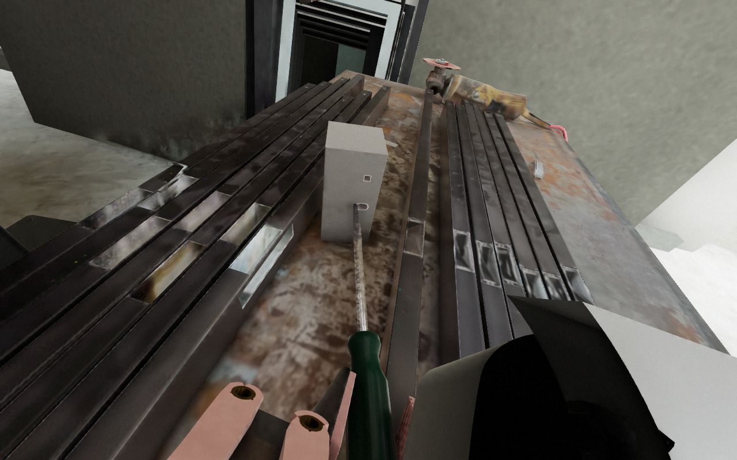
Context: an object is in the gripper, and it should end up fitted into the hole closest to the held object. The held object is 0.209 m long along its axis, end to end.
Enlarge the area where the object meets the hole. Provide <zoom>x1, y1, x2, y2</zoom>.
<zoom>300, 170, 400, 270</zoom>
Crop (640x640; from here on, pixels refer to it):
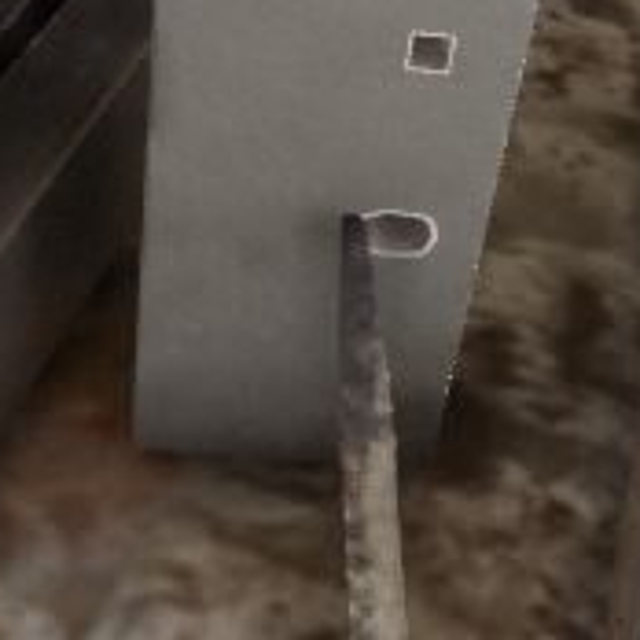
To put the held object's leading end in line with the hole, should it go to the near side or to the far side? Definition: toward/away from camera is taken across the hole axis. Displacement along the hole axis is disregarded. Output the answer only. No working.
Far side
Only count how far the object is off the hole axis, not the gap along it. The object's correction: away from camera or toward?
Away from the camera.
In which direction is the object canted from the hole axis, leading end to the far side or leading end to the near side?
Far side
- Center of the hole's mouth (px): [396, 233]
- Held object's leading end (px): [353, 216]
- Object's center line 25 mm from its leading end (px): [360, 329]
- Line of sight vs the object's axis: 37°
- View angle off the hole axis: 40°
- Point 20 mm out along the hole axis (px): [402, 326]
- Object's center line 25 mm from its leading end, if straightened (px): [357, 334]
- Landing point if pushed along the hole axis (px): [353, 213]
